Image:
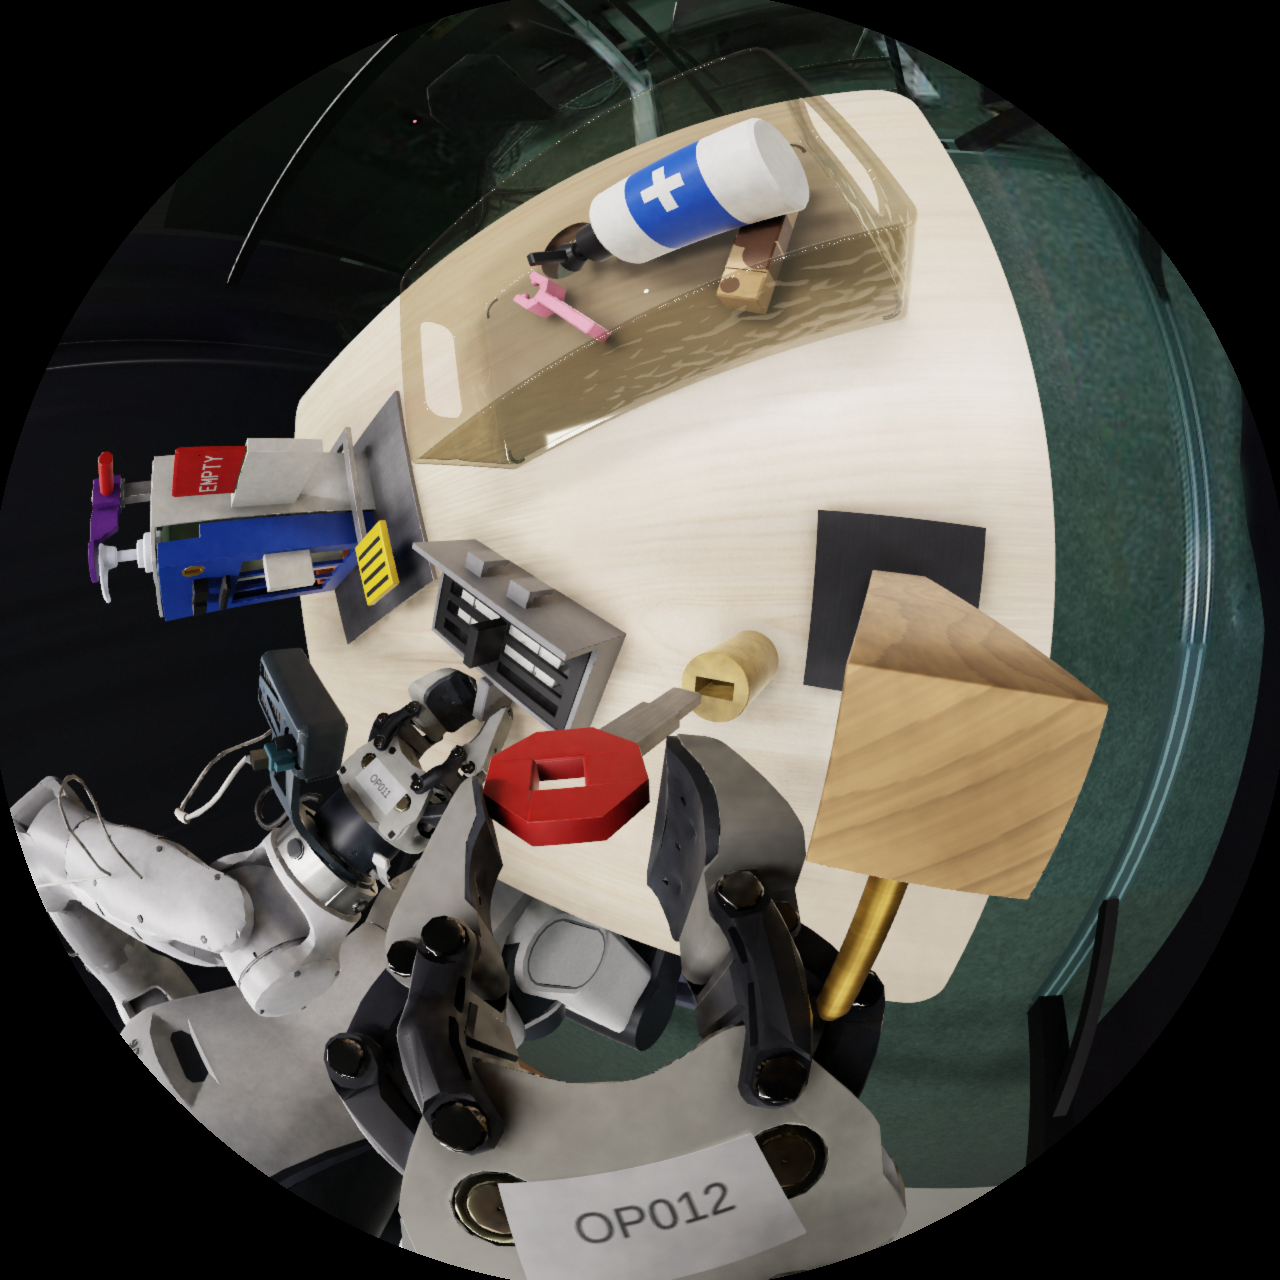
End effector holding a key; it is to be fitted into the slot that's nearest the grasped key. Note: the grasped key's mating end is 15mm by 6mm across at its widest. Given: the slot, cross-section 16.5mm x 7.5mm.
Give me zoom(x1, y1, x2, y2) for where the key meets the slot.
zoom(600, 610, 780, 790)
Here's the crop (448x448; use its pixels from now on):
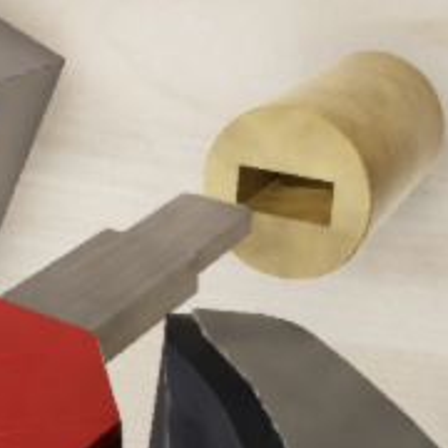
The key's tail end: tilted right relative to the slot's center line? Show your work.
Leading end at (226, 205)
30 mm back along its center line: (106, 291)
If it were straight, that would be at (128, 274)
The difference has a component of 24.4 px left
At about 7.09 px/mm, that's 24.4 / 7.09 = 3.4 mm
Its tail end leans asin(3.4 / 30) = 7° that way, so its leading end points right
Answer: no
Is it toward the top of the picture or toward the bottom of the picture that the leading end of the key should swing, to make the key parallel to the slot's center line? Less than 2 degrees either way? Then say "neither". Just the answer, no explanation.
down
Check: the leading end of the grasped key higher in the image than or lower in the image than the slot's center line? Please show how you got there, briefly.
Leading end at (226, 205), slot at (284, 195)
Gap along the axis ≈ 17.0 mm
Pushed straight in, it lands at (268, 174)
Its miss has a component of 18.1 px toward the top of the picture
Scale that way ≈ 5.91 px/mm
Offset = 18.1 / 5.91 = 3.1 mm
Answer: higher
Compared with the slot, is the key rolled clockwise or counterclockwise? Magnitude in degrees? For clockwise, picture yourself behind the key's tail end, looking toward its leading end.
0 degrees
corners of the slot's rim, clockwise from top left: (238, 164), (334, 182), (330, 227), (235, 207)
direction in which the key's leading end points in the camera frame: [0.59, -0.28, 0.76]
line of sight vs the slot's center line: 27 degrees
